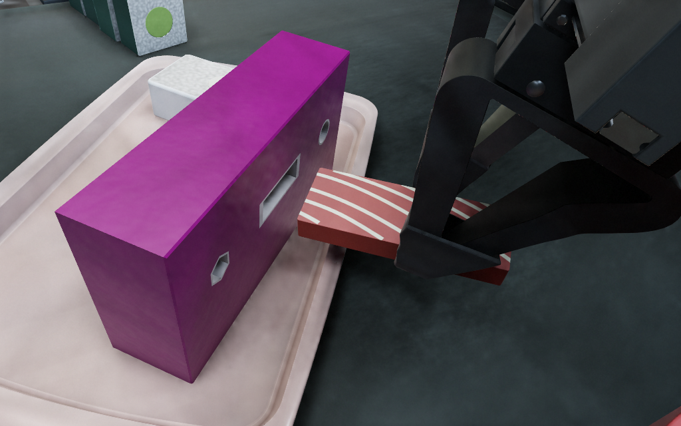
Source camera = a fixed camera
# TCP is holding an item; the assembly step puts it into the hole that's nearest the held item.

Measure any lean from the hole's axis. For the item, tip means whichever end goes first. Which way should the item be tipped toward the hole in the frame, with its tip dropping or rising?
rising
